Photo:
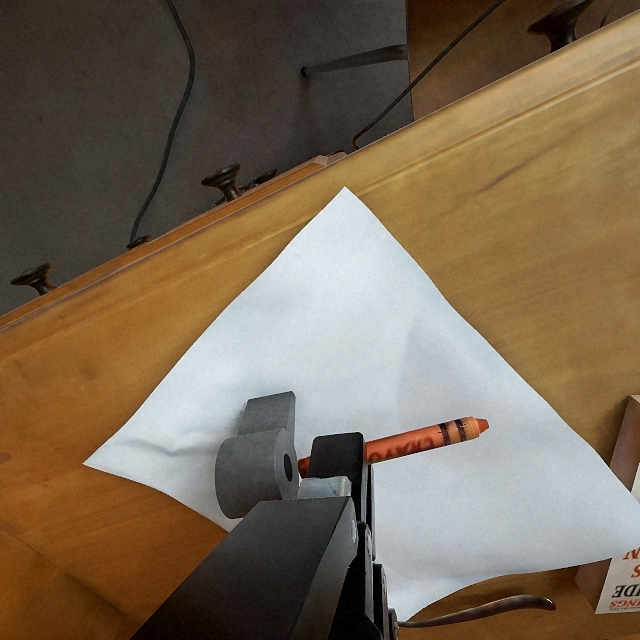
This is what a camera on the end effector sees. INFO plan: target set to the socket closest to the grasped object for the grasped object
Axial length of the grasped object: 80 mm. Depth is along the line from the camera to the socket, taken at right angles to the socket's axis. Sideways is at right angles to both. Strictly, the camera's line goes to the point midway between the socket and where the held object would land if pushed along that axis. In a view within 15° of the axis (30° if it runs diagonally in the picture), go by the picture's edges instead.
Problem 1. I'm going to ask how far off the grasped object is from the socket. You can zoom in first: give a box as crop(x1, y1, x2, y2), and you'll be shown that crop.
crop(240, 440, 340, 540)
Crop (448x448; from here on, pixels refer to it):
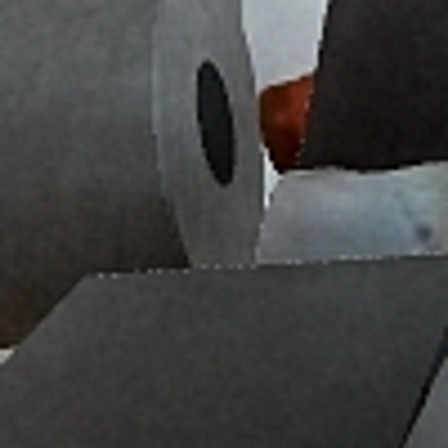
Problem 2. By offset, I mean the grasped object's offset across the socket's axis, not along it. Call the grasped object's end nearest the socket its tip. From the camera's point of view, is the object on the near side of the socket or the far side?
The near side.
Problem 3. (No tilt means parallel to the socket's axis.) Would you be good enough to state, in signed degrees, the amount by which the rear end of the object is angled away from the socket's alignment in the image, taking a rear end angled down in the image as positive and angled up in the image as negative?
-4°
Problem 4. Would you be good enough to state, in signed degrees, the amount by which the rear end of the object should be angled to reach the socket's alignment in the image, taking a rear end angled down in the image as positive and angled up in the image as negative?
+4°
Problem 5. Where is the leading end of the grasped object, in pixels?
[271, 134]
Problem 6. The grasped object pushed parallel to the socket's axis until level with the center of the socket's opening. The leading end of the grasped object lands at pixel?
[207, 144]
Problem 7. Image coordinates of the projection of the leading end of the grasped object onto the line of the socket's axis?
[278, 112]
